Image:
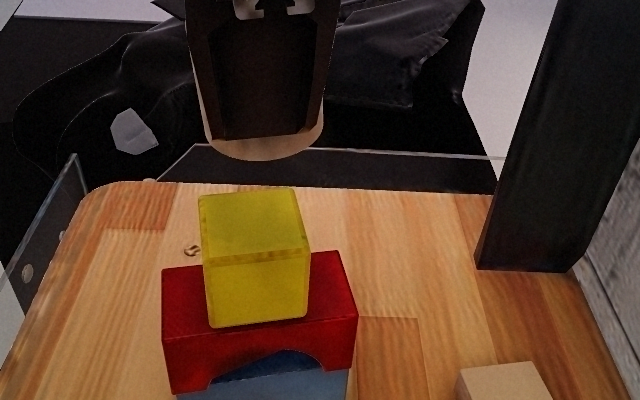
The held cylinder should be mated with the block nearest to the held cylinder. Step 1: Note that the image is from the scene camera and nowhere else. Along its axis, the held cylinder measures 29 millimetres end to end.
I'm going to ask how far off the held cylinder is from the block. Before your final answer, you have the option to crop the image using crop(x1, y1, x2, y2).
crop(140, 0, 460, 320)
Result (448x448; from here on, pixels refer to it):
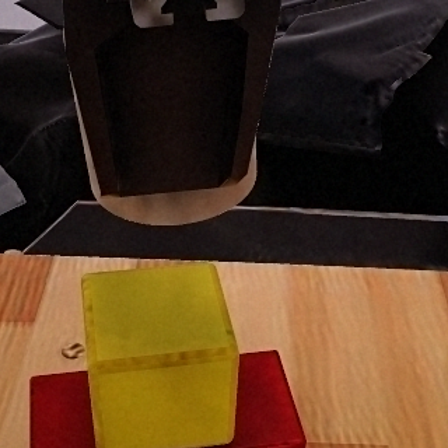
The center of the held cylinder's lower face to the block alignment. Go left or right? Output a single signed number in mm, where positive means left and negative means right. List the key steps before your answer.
Lower end at (174, 178), block at (156, 307)
Gap along the axis ≈ 32.2 mm
Pushed straight on, it lands at (177, 312)
Its miss has a component of 20.7 px right
Scale that way ≈ 4.96 px/mm
Offset = 20.7 / 4.96 = 4.2 mm
Answer: 4.2
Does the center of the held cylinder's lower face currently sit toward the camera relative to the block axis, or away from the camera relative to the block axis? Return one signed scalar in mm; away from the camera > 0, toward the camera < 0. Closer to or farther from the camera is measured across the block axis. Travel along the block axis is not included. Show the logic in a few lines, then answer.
Lower end at (174, 178), block at (156, 307)
Gap along the axis ≈ 32.2 mm
Pushed straight on, it lands at (177, 312)
Its miss has a component of 5.8 px toward the camera
Scale that way ≈ 3.31 px/mm
Offset = 5.8 / 3.31 = 1.8 mm
Answer: -1.8
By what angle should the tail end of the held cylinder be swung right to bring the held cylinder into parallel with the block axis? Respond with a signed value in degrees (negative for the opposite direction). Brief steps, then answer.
Lower end at (174, 178)
10 mm back along its center line: (169, 128)
If it were straight, that would be at (173, 128)
The difference has a component of 4.3 px left
At about 5.95 px/mm, that's 4.3 / 5.95 = 0.7 mm
Its tail end leans asin(0.7 / 10) = 4° that way, so its lower end points right
Answer: 4
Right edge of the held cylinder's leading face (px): (256, 171)
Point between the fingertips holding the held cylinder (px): (158, 126)
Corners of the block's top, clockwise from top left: (80, 271), (213, 257), (240, 348), (89, 366)
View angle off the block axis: 48°
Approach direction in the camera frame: [-0.04, 0.76, 0.64]
